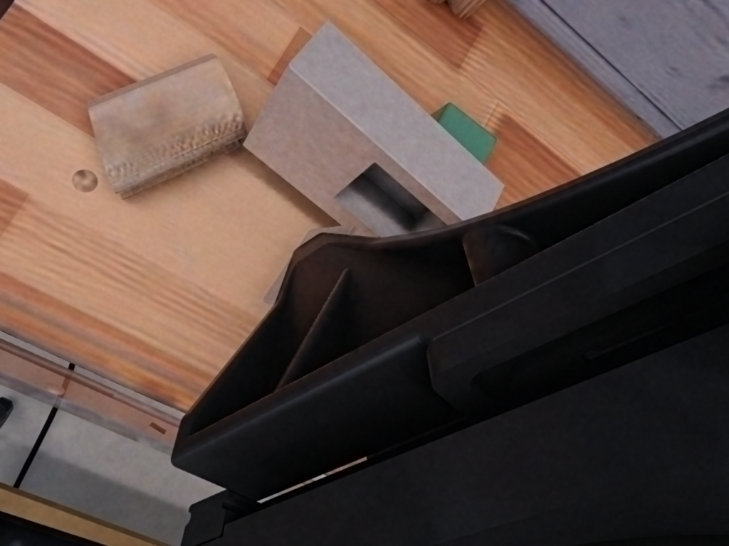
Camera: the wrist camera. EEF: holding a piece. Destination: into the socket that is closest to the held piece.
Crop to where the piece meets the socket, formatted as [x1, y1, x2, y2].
[280, 100, 520, 340]
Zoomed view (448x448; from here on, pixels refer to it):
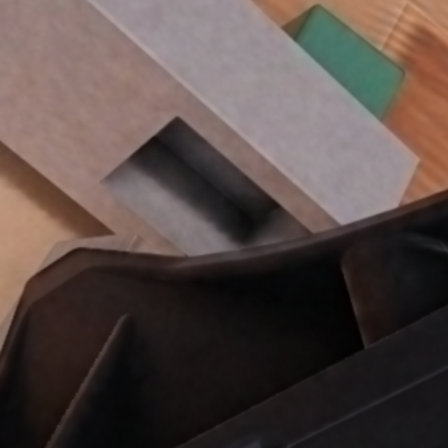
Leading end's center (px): (154, 288)
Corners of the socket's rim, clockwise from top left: (98, 182), (177, 115), (315, 235), (220, 282)
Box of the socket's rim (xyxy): [98, 115, 315, 282]
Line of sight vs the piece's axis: 71 deg
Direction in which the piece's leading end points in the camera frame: [0.50, -0.82, 0.29]
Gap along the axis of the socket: 21 mm
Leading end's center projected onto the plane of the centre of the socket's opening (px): (206, 203)

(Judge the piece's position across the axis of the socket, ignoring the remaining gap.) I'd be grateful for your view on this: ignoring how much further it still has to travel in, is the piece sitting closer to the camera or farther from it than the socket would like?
closer

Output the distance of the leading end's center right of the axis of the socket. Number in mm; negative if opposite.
0

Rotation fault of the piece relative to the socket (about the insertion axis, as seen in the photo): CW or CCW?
CW

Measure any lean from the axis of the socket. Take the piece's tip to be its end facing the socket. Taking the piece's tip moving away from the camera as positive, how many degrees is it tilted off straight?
-9°

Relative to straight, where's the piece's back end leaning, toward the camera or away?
It's leaning away from the camera.

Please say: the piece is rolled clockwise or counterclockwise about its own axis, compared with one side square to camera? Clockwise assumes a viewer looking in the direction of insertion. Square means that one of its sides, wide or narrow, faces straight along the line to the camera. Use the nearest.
Clockwise
